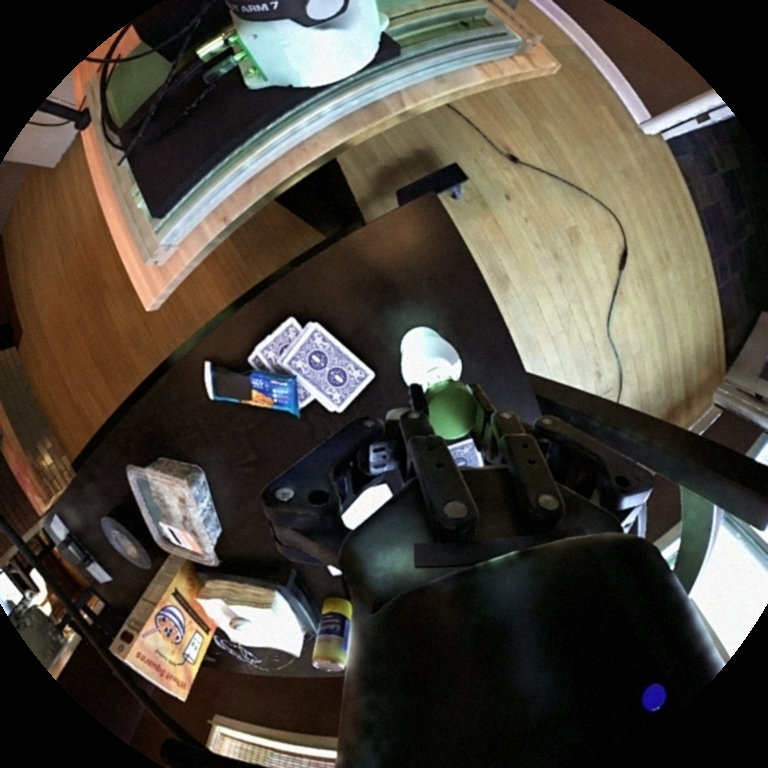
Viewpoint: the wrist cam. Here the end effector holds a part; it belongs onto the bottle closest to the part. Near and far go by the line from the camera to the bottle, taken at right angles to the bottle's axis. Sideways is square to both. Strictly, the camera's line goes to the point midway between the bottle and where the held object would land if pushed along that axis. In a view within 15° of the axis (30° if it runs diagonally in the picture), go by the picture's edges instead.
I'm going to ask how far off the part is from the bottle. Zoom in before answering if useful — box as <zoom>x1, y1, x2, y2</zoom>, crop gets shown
<zoom>390, 340, 490, 440</zoom>
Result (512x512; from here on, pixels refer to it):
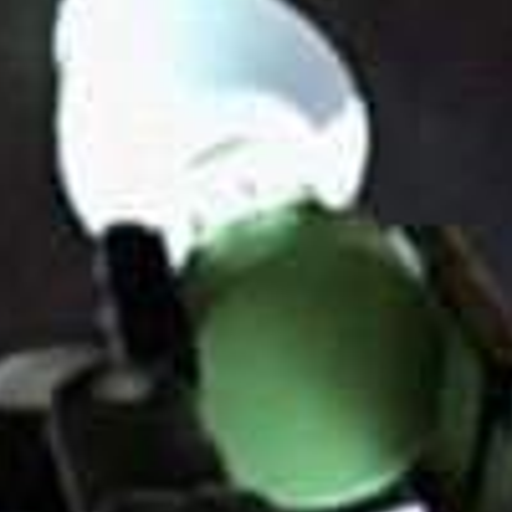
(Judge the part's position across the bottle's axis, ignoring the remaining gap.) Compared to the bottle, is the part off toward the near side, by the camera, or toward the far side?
Toward the near side, 4 mm.
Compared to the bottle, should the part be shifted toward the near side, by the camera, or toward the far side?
Toward the far side, 4 mm.
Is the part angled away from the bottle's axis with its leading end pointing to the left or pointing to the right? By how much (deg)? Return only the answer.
0 degrees
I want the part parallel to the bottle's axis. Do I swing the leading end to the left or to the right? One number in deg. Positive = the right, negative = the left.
0
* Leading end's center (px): x=290, y=325
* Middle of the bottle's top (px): x=277, y=281
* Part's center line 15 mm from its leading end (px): x=316, y=381
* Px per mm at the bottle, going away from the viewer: 7.9
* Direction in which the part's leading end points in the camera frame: [0.03, -0.29, 0.96]
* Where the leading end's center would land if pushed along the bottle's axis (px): x=258, y=253
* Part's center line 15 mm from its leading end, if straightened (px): x=315, y=381
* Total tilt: 0 degrees
